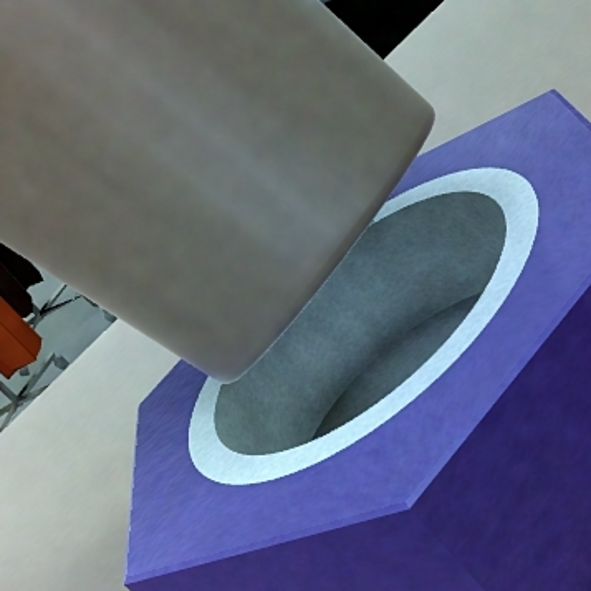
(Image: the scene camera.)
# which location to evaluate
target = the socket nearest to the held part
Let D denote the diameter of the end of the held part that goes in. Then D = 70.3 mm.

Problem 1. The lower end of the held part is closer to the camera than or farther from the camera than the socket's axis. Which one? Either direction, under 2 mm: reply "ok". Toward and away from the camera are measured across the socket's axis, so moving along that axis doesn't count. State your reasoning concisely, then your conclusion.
Leading end at (331, 251), socket at (352, 316)
Gap along the axis ≈ 12.3 mm
Pushed straight in, it lands at (369, 295)
Its miss has a component of 5.2 px farther from the camera
Scale that way ≈ 2.01 px/mm
Offset = 5.2 / 2.01 = 2.6 mm
Final answer: Farther
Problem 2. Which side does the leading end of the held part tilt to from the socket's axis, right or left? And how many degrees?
Right, 11°
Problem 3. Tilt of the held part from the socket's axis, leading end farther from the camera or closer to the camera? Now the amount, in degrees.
Closer, 16°
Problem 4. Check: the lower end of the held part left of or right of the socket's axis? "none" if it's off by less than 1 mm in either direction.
Right
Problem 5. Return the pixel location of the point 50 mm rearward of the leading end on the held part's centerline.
(122, 89)
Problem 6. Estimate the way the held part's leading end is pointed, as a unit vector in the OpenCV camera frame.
[0.79, 0.60, 0.12]
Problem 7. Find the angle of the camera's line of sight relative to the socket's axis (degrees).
67°
